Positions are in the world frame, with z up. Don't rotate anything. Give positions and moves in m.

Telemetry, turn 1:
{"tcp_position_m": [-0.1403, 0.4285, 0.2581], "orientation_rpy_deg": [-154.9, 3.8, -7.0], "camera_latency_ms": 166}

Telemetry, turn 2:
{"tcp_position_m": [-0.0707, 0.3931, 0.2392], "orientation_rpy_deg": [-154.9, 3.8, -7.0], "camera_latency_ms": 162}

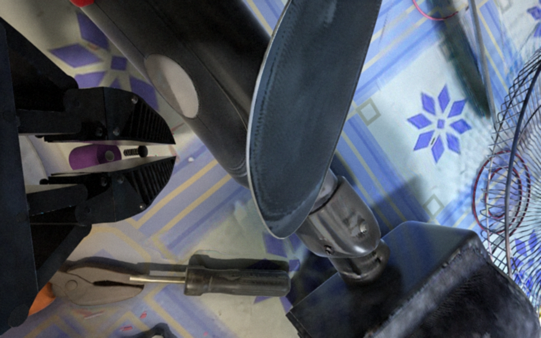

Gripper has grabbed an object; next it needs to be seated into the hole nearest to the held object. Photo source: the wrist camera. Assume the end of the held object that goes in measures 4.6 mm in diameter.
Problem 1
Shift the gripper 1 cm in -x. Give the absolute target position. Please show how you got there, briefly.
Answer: Now at [-0.0707, 0.3931, 0.2392]
Move by [-0.0100, 0.0000, 0.0000]
x: -0.0707 - 0.0100 = -0.0807
y: 0.3931 + 0.0000 = 0.3931
z: 0.2392 + 0.0000 = 0.2392
Answer: [-0.0807, 0.3931, 0.2392]
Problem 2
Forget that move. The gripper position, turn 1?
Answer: [-0.1403, 0.4285, 0.2581]
